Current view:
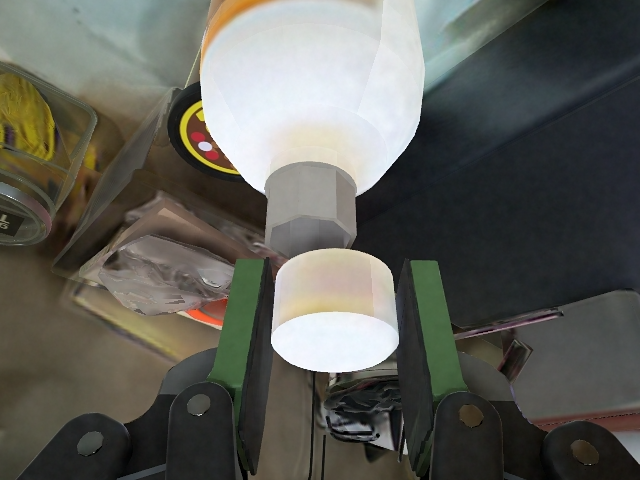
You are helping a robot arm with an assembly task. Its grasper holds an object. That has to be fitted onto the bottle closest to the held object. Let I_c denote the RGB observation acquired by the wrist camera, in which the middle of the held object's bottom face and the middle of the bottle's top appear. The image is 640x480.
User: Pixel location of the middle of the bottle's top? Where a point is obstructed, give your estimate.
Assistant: (309, 240)
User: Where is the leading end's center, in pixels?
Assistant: (334, 283)
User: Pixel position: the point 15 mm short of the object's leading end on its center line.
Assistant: (334, 331)
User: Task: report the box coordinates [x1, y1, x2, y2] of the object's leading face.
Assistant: [276, 248, 392, 311]
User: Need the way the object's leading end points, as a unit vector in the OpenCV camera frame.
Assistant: [0.01, -0.79, 0.61]
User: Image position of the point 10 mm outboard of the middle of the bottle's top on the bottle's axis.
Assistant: (308, 270)
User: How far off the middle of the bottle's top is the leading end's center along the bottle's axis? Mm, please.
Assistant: 12 mm
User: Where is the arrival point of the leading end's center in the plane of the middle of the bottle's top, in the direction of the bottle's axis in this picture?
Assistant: (334, 245)
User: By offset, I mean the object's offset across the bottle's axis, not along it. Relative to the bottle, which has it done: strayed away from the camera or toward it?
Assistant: away
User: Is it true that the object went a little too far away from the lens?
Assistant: Yes
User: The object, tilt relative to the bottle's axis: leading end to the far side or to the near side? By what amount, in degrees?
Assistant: 6° to the far side
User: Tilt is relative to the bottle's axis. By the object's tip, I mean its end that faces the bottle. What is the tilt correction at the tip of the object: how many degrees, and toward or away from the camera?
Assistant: 6° toward the camera
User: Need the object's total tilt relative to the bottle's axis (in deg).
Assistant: 6
